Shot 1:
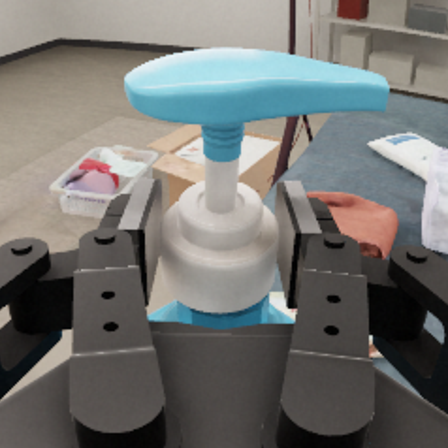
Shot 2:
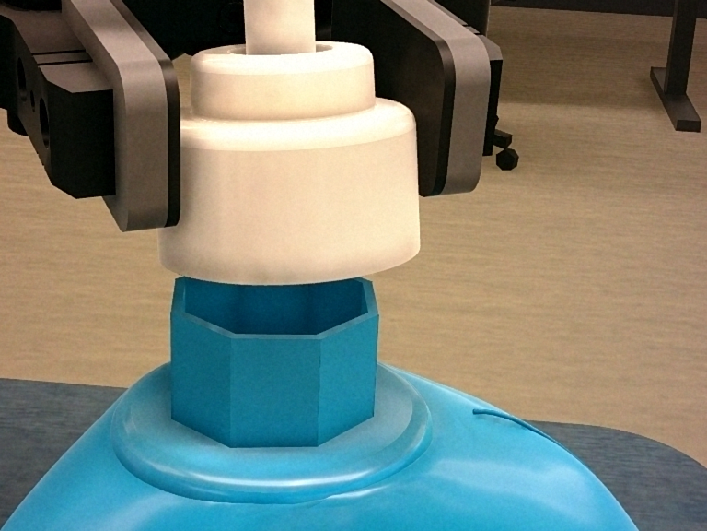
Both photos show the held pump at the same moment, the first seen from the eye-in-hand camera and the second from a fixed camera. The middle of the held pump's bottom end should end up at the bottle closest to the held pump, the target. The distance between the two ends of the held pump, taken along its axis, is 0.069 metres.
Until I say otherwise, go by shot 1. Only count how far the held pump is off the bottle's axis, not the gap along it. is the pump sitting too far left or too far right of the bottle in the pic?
too far left
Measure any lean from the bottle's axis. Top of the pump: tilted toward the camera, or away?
Toward
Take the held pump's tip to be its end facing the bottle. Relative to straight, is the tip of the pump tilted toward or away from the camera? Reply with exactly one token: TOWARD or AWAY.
AWAY
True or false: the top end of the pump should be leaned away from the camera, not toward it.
True
